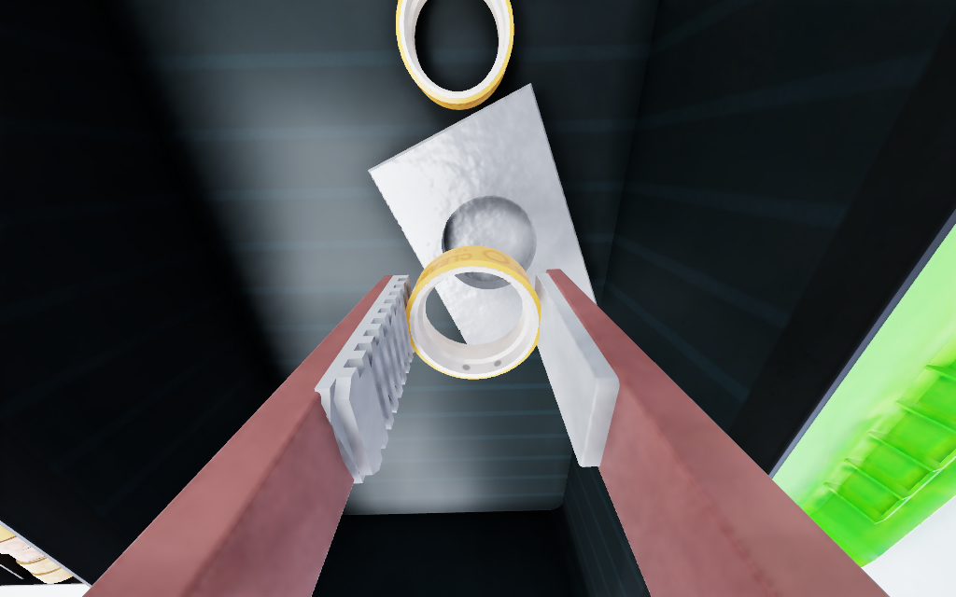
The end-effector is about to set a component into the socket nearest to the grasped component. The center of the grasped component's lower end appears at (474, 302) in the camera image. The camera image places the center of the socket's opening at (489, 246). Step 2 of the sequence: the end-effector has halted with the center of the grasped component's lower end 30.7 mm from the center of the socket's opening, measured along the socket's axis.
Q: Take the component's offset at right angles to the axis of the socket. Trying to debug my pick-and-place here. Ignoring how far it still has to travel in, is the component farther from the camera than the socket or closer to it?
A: Farther
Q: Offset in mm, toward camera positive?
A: -7.7 mm
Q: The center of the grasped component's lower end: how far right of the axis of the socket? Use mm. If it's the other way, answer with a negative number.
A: -6.2
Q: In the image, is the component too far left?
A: Yes
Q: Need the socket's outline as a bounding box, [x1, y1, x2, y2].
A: [441, 196, 536, 289]
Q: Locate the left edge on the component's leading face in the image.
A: (415, 307)
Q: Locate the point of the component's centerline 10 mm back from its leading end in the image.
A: (474, 320)
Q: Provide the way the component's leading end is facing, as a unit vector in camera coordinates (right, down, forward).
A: [-0.02, -0.44, 0.90]
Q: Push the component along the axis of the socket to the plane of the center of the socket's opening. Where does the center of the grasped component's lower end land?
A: (474, 266)
